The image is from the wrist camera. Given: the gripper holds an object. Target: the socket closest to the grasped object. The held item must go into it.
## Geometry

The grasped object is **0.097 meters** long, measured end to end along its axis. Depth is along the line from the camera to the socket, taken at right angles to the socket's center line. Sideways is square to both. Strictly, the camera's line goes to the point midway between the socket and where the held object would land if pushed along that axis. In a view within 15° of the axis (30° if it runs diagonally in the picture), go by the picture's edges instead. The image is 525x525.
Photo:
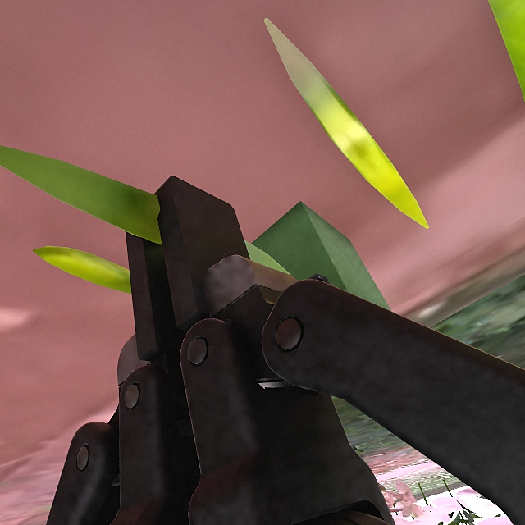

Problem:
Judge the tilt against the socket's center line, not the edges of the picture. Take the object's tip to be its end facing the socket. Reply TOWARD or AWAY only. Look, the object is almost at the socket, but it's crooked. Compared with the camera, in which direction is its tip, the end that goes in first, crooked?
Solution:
AWAY
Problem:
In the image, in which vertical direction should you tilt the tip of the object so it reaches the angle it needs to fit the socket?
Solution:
Down
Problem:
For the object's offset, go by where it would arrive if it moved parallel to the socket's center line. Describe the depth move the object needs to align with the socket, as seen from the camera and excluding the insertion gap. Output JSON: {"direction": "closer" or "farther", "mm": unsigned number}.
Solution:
{"direction": "farther", "mm": 1.7}
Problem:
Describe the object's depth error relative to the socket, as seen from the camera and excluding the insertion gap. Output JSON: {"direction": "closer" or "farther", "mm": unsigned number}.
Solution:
{"direction": "closer", "mm": 1.7}
